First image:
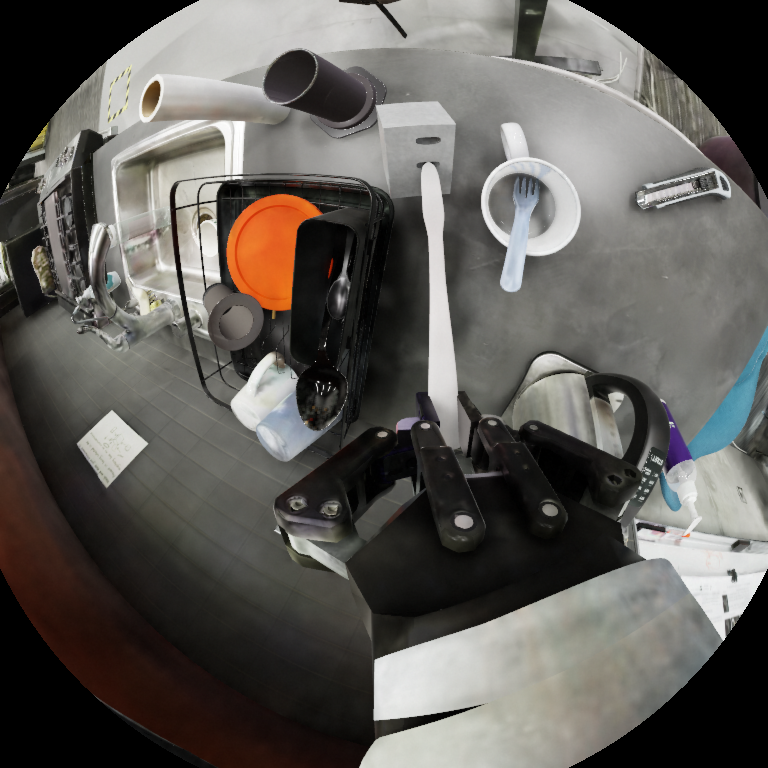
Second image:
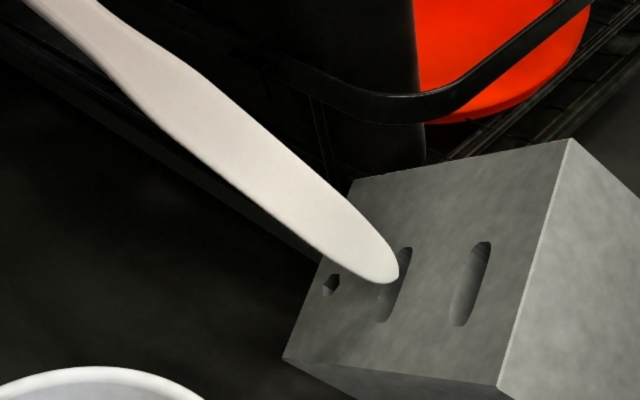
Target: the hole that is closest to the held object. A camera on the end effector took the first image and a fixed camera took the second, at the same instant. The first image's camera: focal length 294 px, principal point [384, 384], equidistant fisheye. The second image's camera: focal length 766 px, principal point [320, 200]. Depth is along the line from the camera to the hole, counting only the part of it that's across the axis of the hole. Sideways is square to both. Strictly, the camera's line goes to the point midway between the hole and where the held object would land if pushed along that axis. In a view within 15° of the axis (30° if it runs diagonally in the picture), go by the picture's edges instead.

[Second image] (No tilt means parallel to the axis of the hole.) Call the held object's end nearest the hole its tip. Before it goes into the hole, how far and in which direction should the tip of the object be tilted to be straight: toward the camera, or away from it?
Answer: 9° away from the camera

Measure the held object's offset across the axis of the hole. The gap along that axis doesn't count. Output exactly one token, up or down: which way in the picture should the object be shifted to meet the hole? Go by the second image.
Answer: down

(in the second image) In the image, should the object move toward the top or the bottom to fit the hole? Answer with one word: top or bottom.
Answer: bottom

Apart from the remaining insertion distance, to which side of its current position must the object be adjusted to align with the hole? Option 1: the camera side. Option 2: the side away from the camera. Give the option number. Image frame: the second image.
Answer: 2

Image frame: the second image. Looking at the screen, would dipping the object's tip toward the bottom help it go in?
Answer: No

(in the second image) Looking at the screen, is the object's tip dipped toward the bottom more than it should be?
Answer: Yes
